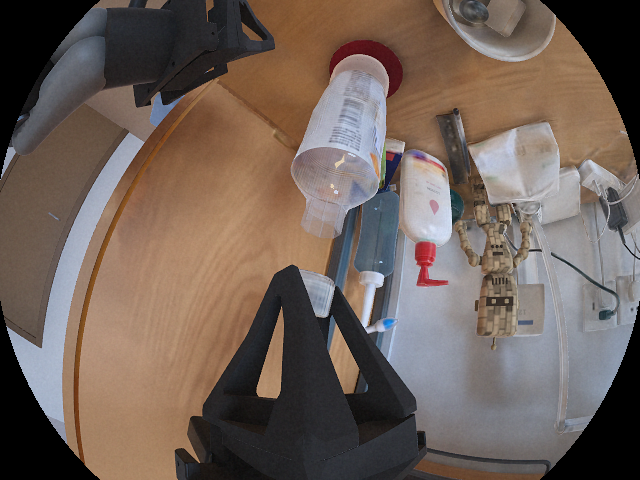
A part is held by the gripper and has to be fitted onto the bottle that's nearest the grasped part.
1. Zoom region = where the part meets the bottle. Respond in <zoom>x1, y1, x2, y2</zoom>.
<zoom>260, 170, 390, 300</zoom>
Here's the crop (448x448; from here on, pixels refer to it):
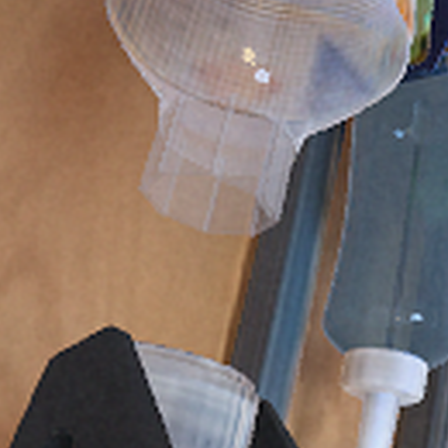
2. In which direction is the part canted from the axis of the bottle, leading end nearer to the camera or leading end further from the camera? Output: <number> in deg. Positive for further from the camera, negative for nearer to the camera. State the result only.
0
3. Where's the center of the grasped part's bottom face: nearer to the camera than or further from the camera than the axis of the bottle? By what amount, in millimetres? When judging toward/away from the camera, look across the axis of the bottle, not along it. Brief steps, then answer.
Leading end at (168, 366), bottle at (208, 205)
Gap along the axis ≈ 28.5 mm
Pushed straight on, it lands at (211, 202)
Its miss has a component of 3.9 px nearer to the camera
Scale that way ≈ 2.5 px/mm
Offset = 3.9 / 2.5 = 1.6 mm
=> nearer, 1.6 mm
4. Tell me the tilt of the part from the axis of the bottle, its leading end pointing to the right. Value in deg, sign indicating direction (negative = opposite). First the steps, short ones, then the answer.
Leading end at (168, 366)
10 mm back along its center line: (152, 429)
If it were straight, that would be at (151, 429)
The difference has a component of 1.2 px to the right
At about 6.68 px/mm, that's 1.2 / 6.68 = 0.2 mm
Its rear end leans asin(0.2 / 10) = 1° that way, so its leading end points to the left
=> -1
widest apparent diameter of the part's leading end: 176 px
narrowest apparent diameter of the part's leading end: 39 px
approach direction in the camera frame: [0.23, -0.90, 0.37]
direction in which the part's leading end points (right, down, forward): [0.22, -0.90, 0.38]
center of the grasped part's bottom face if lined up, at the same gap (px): (165, 368)
